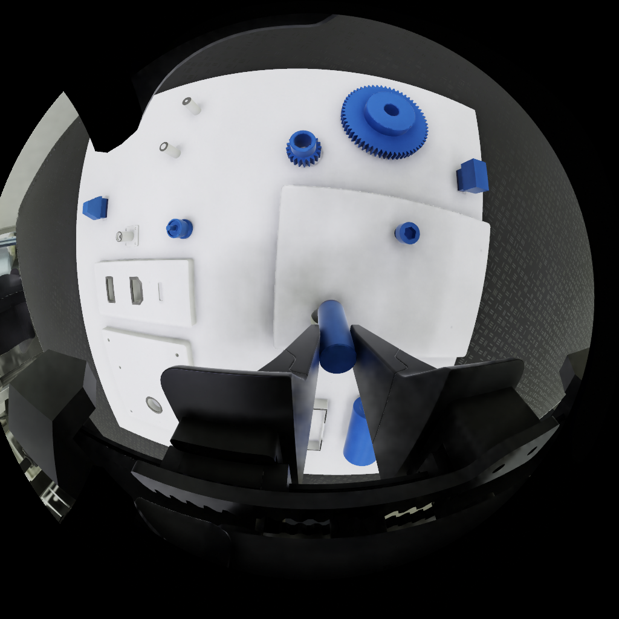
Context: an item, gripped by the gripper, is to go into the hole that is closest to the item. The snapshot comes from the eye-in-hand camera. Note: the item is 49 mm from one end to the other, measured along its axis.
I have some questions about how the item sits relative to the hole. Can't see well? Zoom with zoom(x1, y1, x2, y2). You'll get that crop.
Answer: zoom(280, 270, 390, 380)
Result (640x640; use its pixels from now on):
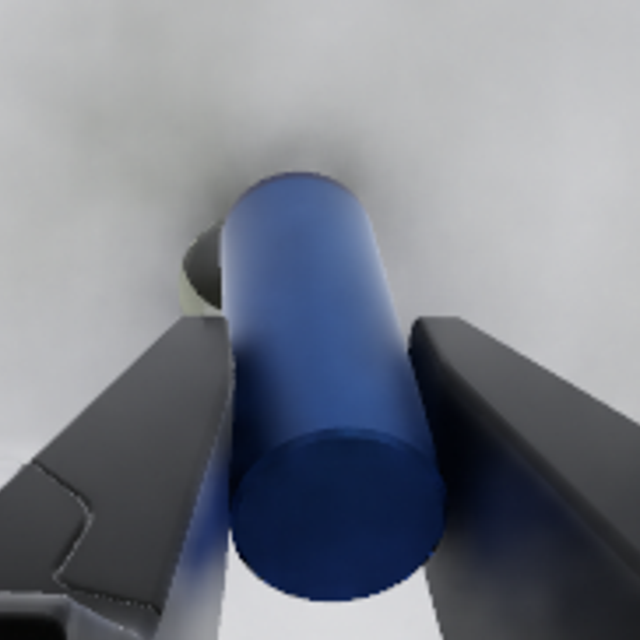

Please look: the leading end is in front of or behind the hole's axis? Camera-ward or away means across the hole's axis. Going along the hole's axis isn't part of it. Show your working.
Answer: Leading end at [296, 240], hole at [255, 286]
Gap along the axis ≈ 4.2 mm
Pushed straight in, it lands at [293, 229]
Its miss has a component of 49.8 px toward the viewer
Scale that way ≈ 8.81 px/mm
Offset = 49.8 / 8.81 = 5.7 mm
Answer: In front

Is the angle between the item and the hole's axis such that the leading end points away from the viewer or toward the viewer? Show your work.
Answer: Leading end at [296, 240]
30 mm back along its center line: [320, 389]
If it were straight, that would be at [320, 342]
The difference has a component of 46.8 px away from the viewer
At about 11.03 px/mm, that's 46.8 / 11.03 = 4.2 mm
Its rear end leans asin(4.2 / 30) = 8° that way, so its leading end points toward the viewer
Answer: Toward

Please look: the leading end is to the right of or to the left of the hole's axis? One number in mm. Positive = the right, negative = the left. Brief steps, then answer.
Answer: Leading end at [296, 240], hole at [255, 286]
Gap along the axis ≈ 4.2 mm
Pushed straight in, it lands at [293, 229]
Its miss has a component of 47.4 px to the right
Scale that way ≈ 9.23 px/mm
Offset = 47.4 / 9.23 = 5.1 mm
Answer: 5.1
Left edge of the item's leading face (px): [221, 253]
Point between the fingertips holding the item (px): [300, 374]
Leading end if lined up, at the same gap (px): [257, 299]
